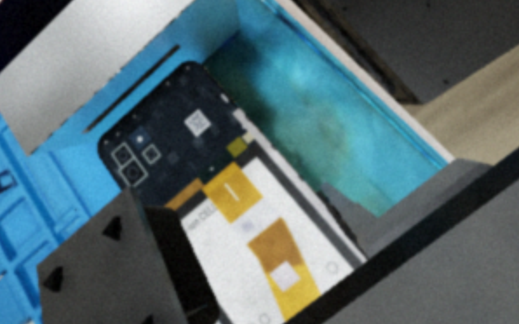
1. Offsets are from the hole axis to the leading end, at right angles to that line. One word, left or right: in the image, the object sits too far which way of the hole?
right
